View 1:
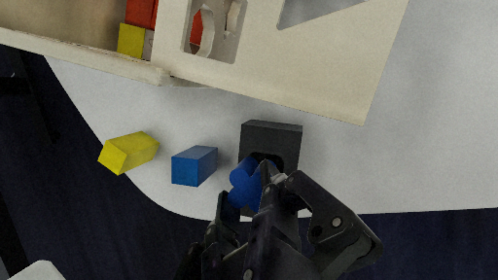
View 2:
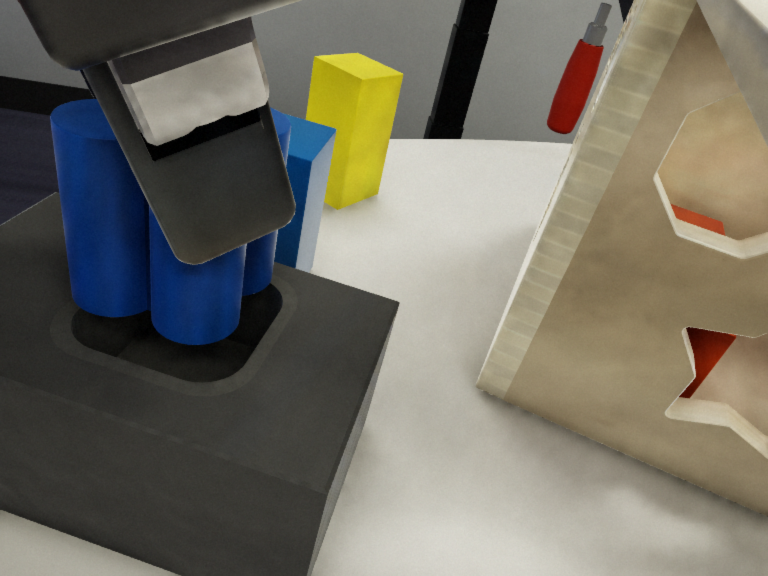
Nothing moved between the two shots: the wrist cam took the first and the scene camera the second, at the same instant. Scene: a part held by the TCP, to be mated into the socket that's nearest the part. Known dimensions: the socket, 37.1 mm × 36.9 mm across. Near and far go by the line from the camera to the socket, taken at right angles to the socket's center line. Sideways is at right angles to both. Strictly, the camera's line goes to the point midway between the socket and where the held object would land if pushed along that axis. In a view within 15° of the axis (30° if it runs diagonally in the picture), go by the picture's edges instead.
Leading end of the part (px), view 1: (257, 175)
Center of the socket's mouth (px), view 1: (263, 171)
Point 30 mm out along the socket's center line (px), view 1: (258, 182)
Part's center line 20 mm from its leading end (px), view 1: (253, 182)
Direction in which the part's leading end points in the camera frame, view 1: [0.22, -0.18, 0.96]
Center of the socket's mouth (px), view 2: (185, 309)
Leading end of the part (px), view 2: (179, 282)
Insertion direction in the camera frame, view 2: [-0.21, 0.78, 0.59]
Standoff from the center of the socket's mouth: 0.0021 m
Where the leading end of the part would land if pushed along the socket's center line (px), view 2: (179, 289)
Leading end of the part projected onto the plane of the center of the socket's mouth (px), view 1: (258, 174)
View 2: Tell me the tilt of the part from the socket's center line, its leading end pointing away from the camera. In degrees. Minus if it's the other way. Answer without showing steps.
0
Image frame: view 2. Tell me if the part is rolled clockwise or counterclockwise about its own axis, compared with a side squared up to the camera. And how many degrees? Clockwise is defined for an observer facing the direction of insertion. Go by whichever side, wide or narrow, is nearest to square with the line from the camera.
29° clockwise
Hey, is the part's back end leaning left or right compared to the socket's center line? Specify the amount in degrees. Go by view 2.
0°
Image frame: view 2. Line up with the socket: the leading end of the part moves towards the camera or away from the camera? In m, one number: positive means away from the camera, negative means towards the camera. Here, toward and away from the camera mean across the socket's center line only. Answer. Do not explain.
-0.0070
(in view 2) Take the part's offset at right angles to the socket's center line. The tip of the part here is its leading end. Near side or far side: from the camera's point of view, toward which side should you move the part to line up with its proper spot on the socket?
Near side
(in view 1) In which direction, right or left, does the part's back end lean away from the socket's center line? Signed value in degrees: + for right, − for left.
-1
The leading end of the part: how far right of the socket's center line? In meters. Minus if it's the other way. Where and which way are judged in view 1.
-0.0037
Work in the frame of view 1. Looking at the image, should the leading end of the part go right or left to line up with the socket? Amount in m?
0.0037 m right
